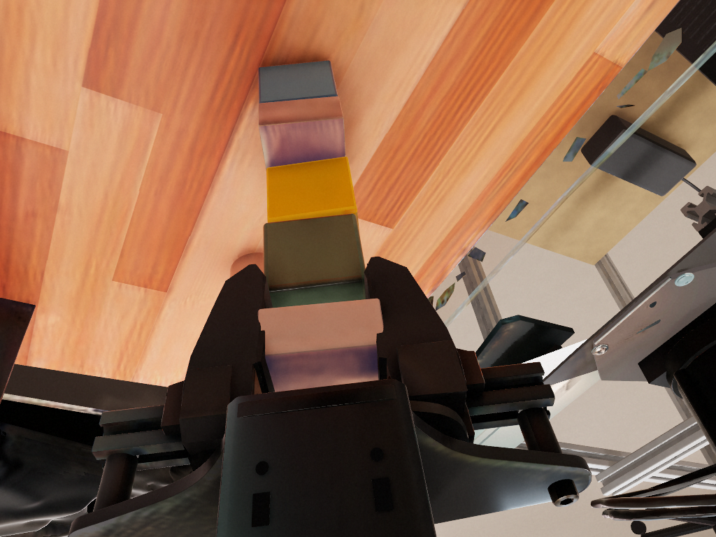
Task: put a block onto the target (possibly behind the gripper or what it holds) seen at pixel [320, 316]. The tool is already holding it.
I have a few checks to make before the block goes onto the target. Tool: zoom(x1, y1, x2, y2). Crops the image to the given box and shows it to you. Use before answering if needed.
zoom(120, 150, 410, 440)
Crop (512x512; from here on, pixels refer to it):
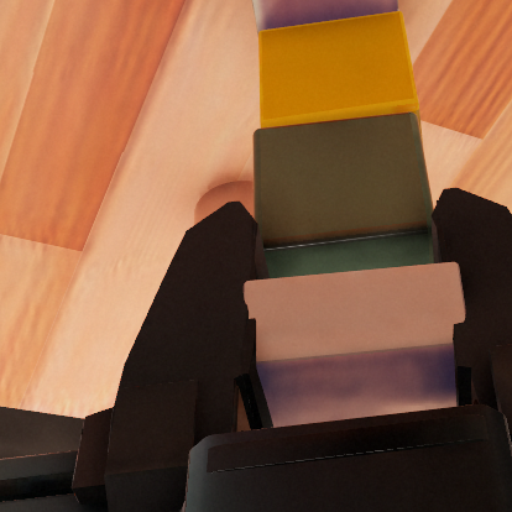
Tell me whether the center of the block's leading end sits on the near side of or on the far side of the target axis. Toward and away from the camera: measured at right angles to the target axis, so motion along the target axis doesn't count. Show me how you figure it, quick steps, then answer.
Leading end at [357, 332], target at [353, 293]
Gap along the axis ≈ 18.8 mm
Pushed straight on, it lands at [348, 238]
Its miss has a component of 55.7 px to the near side
Scale that way ≈ 3.91 px/mm
Offset = 55.7 / 3.91 = 14.2 mm
Answer: near side
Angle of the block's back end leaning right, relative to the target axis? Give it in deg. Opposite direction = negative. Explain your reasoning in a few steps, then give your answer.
Leading end at [357, 332]
10 mm back along its center line: [361, 388]
If it were straight, that would be at [363, 388]
The difference has a component of 1.7 px left
At about 7.07 px/mm, that's 1.7 / 7.07 = 0.2 mm
Its back end leans asin(0.2 / 10) = 1° that way, so its leading end points right
Answer: -1
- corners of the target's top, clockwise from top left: [252, 247], [439, 226], [442, 334], [277, 354]
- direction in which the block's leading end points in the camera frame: [-0.10, -0.71, 0.69]
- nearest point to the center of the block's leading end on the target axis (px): [363, 385]
